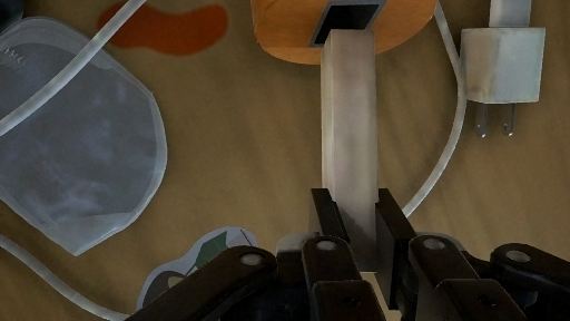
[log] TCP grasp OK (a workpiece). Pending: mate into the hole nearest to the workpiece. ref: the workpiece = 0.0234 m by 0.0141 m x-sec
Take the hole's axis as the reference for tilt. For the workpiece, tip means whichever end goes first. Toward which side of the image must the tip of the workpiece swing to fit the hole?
Left

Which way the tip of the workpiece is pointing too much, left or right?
It points too much to the right.

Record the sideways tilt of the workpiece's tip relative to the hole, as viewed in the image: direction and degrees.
Right, 8°

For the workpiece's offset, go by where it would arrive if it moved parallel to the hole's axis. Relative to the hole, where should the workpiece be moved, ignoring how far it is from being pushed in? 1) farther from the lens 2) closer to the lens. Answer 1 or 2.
2

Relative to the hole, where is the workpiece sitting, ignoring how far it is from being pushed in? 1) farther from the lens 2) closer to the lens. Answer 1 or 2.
1

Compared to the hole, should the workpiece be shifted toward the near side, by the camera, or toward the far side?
Toward the near side, 3.5 mm.

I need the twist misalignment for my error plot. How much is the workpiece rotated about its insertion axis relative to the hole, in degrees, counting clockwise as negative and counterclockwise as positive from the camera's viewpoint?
6°

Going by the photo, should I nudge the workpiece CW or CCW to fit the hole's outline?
Nudge it 6° CW.

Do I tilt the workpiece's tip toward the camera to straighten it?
No.

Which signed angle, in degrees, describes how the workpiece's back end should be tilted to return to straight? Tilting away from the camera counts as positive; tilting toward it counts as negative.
-7°

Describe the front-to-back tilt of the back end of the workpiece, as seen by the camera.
Leaning away from the camera
